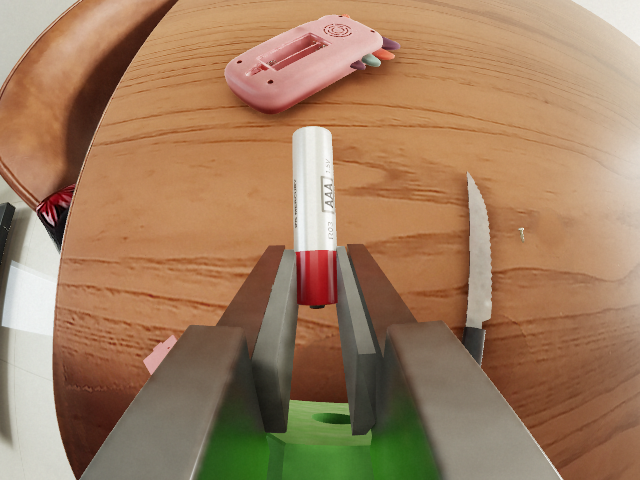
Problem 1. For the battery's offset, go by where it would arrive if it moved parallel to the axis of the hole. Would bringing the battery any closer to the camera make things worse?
Yes
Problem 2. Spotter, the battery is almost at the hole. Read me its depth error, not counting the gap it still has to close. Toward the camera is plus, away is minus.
+11.9 mm
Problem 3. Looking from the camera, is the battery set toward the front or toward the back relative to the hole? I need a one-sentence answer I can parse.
It is set toward the front.
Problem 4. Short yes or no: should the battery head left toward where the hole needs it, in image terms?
No
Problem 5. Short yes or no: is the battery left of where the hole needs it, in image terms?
Yes
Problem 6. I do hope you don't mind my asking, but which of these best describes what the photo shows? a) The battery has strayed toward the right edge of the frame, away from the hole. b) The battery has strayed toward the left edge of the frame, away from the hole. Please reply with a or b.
b
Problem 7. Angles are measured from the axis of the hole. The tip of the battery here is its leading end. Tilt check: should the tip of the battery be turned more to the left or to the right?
left
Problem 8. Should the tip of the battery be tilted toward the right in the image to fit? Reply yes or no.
no
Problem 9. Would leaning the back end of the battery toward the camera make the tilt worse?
Yes
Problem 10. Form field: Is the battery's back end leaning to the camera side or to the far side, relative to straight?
The back end leans 13° to the camera side.
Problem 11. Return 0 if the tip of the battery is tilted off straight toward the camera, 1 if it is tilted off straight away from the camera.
1
